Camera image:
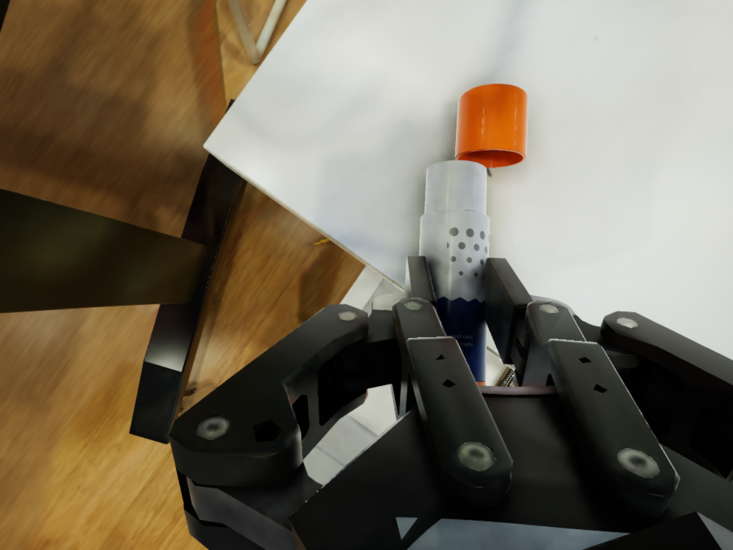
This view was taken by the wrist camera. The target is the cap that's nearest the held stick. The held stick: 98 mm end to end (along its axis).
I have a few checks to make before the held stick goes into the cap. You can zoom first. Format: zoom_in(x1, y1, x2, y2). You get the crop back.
zoom_in(320, 50, 610, 340)
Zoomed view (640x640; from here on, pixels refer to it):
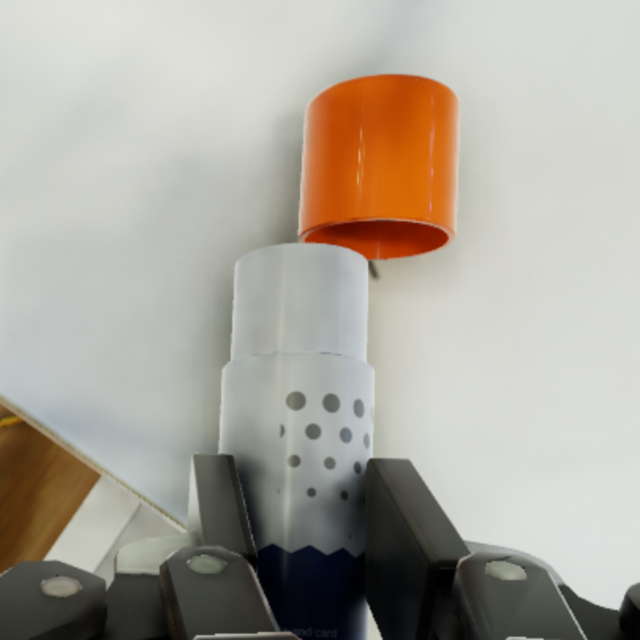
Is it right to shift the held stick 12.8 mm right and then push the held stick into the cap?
No. Tilt the held stick's rear end 6° farther from the camera, pivoting on its leading end. Then make that move, and push it straight in.
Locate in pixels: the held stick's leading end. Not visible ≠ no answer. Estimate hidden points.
[300, 267]
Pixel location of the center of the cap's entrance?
[375, 240]
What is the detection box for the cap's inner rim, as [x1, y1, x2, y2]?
[304, 220, 448, 259]
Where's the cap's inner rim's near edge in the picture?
[378, 219]
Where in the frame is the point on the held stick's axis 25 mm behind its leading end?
[296, 403]
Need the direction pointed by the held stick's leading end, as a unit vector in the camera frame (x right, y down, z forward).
[0.06, -0.99, 0.13]
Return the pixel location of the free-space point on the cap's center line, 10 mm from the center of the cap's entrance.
[372, 296]
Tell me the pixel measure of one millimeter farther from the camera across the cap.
1.6
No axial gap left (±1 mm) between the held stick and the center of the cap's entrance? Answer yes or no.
no
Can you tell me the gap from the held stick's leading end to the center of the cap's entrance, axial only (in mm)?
4.8
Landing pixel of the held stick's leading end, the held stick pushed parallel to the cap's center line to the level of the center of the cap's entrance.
[302, 241]
